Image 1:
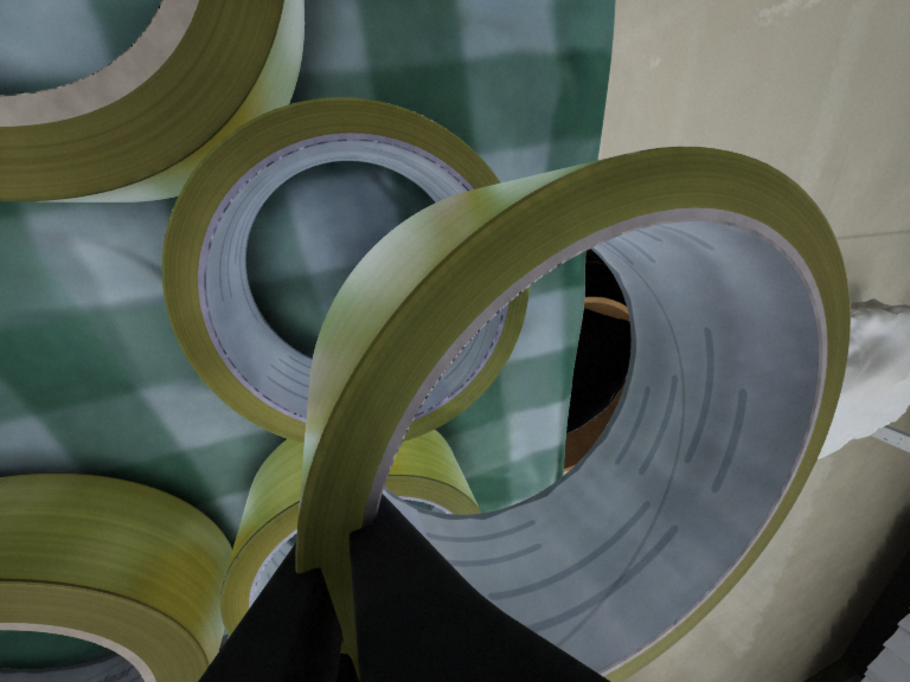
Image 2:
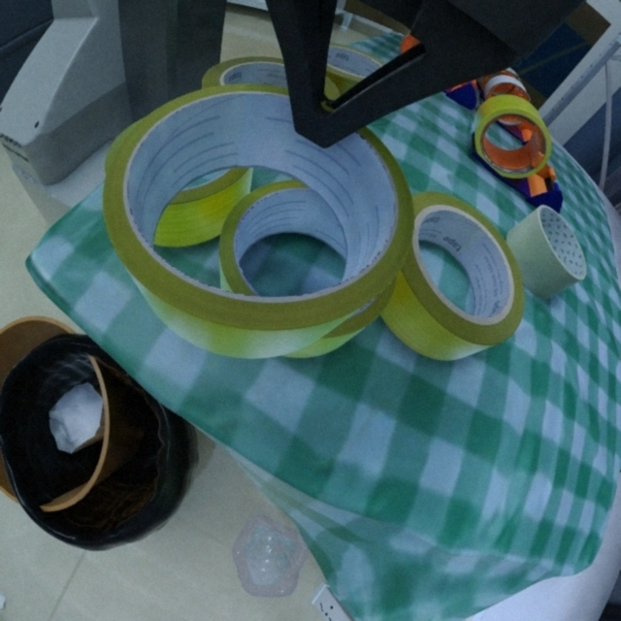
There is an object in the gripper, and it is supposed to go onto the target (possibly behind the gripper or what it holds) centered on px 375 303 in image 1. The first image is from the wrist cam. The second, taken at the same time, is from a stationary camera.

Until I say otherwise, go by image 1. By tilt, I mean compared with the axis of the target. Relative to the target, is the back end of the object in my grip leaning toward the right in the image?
Yes

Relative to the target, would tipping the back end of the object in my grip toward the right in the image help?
No

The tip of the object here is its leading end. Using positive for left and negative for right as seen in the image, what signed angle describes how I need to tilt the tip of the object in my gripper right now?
-2°

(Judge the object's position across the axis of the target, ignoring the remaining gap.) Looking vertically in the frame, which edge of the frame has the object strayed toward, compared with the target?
The bottom edge

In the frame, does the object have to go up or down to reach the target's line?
It has to go up in the frame.

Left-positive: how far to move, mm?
28 mm

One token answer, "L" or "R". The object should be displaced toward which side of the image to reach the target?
L

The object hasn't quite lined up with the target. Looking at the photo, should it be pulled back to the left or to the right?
It should be pulled back to the left.

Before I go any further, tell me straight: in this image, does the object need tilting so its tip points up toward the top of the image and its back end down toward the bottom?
Yes

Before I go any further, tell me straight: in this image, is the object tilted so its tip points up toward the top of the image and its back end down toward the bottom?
No

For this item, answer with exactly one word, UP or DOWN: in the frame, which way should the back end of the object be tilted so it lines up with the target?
DOWN
